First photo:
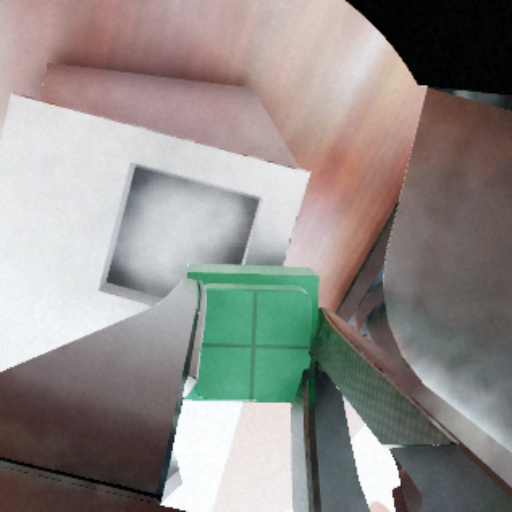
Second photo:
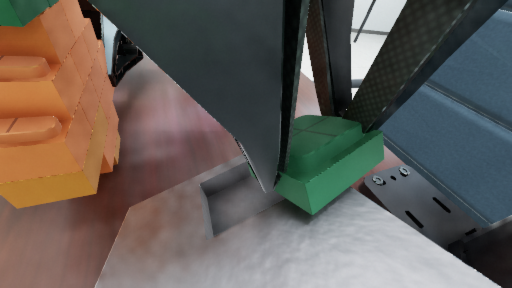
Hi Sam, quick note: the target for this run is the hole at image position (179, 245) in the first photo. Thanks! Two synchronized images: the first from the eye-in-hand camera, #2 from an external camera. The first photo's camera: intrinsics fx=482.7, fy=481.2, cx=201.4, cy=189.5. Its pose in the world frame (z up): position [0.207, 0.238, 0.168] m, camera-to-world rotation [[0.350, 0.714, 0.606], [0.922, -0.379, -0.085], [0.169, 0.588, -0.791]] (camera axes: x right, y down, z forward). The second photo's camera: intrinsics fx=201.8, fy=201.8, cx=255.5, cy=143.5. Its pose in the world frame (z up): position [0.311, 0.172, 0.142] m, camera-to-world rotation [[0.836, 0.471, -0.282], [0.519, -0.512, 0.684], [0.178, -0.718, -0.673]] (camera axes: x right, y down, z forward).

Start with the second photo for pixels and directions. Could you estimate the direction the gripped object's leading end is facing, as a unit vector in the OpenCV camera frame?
[0.28, 0.89, 0.35]

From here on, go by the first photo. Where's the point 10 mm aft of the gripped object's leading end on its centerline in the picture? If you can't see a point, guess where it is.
(251, 339)

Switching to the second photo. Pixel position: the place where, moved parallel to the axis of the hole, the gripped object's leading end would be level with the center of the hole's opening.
(313, 176)

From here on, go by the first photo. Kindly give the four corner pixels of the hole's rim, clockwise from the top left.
(130, 162), (263, 197), (227, 326), (97, 290)

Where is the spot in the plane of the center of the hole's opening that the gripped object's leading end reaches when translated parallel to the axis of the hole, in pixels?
(246, 320)

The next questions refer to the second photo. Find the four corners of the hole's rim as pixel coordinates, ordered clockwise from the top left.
(199, 183), (267, 151), (307, 186), (206, 240)

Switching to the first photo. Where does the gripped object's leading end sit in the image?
(246, 325)

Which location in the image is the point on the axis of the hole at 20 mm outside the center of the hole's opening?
(169, 262)

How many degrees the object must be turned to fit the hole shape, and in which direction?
13.1° clockwise

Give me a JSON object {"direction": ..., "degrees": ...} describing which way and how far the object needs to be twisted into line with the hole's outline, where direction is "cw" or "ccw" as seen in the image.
{"direction": "cw", "degrees": 13.1}

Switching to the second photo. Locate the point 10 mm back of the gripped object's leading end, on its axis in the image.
(305, 141)

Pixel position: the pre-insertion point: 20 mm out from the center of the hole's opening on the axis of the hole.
(224, 141)

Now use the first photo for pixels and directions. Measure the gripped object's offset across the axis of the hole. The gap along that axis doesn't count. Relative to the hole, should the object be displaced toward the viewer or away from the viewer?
Toward the viewer

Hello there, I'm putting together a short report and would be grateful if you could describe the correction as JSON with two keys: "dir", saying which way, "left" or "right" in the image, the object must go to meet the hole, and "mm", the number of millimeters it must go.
{"dir": "left", "mm": 20.1}

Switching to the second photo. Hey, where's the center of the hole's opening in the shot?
(244, 185)

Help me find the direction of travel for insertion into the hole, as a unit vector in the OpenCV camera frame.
[0.32, 0.86, 0.40]

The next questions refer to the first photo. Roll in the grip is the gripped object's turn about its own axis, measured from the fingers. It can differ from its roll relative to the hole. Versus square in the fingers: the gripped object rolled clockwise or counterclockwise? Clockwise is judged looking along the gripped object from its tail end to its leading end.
Counterclockwise

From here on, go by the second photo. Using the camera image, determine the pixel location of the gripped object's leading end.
(311, 168)

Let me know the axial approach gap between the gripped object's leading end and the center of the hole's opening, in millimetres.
3.5

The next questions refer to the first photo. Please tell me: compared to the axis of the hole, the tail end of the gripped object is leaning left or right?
Right

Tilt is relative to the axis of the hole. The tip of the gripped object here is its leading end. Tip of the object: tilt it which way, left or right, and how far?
3.7° to the right

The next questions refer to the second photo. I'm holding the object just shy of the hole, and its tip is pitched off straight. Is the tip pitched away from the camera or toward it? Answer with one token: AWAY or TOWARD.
TOWARD
